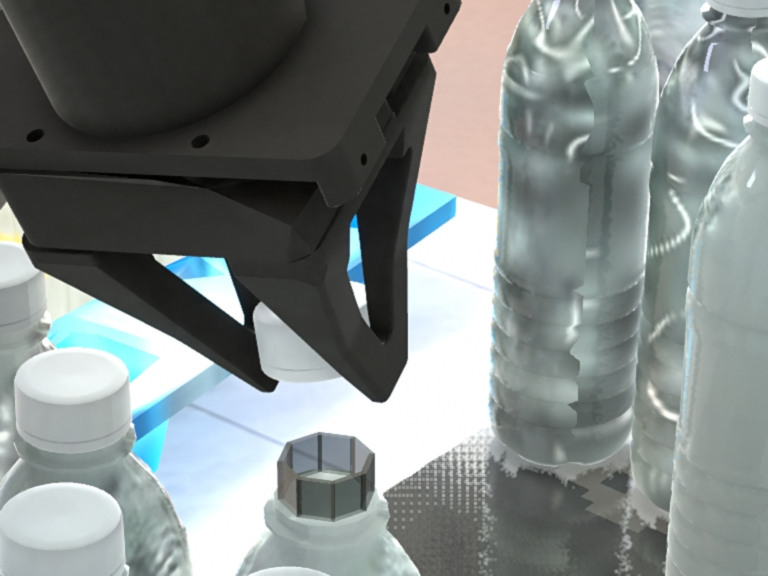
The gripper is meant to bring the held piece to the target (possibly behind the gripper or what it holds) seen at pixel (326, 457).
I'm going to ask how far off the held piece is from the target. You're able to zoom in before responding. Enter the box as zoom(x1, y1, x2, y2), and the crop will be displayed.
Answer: zoom(180, 270, 460, 550)
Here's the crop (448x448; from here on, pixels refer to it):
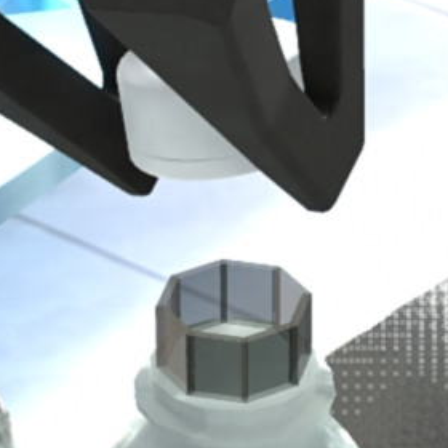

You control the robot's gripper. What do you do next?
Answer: Swing the held piece's top 9 deg to the right and 9 deg nearer to the camera, pivoting on its bottom. Move the held piece 1.4 mm further from the camera. Then guide it straight on.
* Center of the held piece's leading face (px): [228, 142]
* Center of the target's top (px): [234, 299]
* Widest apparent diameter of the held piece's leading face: 198 px
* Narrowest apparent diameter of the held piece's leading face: 71 px
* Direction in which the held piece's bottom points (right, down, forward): [0.16, 0.93, 0.34]
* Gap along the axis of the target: 27.7 mm
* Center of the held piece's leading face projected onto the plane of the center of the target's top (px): [228, 305]
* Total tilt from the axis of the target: 13 deg
